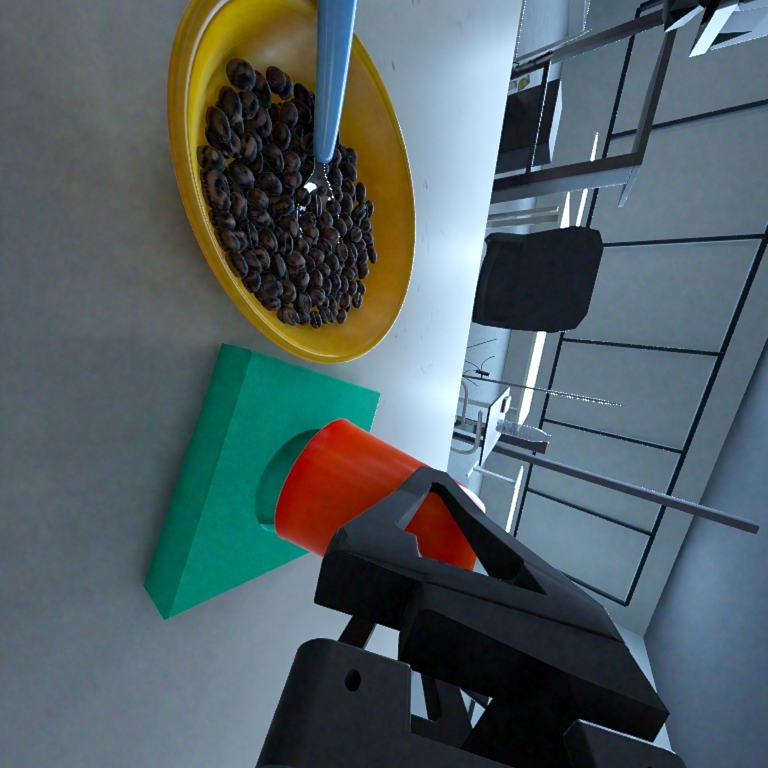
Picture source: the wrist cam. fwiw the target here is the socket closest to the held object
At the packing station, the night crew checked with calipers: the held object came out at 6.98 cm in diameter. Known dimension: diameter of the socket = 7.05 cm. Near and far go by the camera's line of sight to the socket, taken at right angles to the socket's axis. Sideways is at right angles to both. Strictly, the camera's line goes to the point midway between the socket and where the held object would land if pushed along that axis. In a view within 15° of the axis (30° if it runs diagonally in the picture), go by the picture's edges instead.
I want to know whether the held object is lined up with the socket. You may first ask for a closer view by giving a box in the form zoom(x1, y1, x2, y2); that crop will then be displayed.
zoom(130, 180, 600, 650)
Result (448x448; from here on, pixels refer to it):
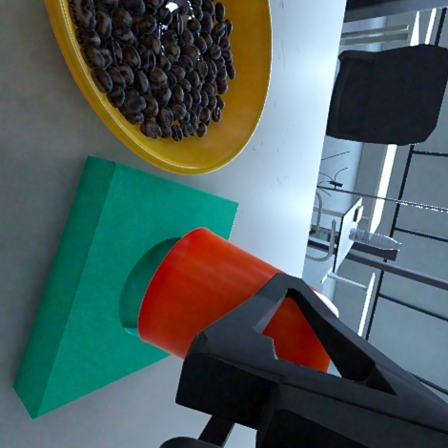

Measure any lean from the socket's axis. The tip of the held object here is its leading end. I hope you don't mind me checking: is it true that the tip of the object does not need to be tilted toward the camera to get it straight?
Yes

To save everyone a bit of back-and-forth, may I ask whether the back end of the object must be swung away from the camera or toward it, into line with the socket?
Toward

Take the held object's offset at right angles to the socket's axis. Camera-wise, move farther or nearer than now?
Farther

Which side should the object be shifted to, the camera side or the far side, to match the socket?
The far side, 22.5 mm.

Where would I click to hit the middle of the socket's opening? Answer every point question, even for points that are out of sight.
[165, 285]

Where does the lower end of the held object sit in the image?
[180, 281]

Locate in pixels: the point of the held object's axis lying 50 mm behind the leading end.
[255, 321]

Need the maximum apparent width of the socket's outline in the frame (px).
110 px

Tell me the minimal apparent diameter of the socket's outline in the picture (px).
64 px

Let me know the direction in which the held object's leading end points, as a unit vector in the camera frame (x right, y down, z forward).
[-0.89, -0.33, 0.30]

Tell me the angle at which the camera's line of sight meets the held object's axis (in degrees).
68.0°

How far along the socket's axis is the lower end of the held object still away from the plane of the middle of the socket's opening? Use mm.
26.9 mm

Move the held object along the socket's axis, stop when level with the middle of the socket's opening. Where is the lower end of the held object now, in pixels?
[151, 265]

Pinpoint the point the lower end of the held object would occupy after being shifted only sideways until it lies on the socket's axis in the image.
[192, 301]

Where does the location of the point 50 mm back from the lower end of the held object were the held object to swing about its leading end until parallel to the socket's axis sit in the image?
[250, 318]
